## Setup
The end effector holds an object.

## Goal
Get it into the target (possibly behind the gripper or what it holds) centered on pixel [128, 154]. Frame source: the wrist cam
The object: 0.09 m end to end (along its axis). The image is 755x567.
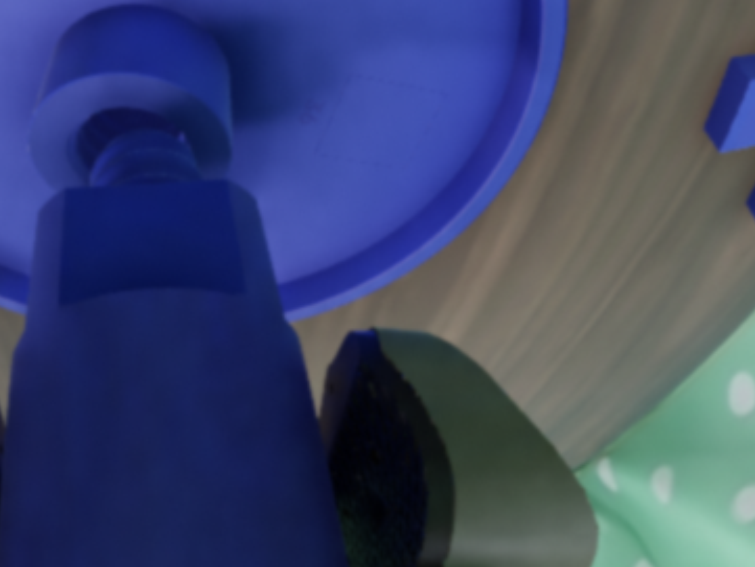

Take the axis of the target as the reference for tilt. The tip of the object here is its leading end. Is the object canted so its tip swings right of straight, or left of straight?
Left
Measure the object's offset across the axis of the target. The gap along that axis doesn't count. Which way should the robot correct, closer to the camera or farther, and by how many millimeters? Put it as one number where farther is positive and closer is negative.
+2.8 mm
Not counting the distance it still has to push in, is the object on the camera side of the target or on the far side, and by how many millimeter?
On the camera side, 2.8 mm.
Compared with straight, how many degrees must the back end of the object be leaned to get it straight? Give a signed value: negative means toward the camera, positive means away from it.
+4°
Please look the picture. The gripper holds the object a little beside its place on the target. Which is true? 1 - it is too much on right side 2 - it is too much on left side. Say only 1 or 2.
1
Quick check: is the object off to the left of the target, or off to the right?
It's off to the right.
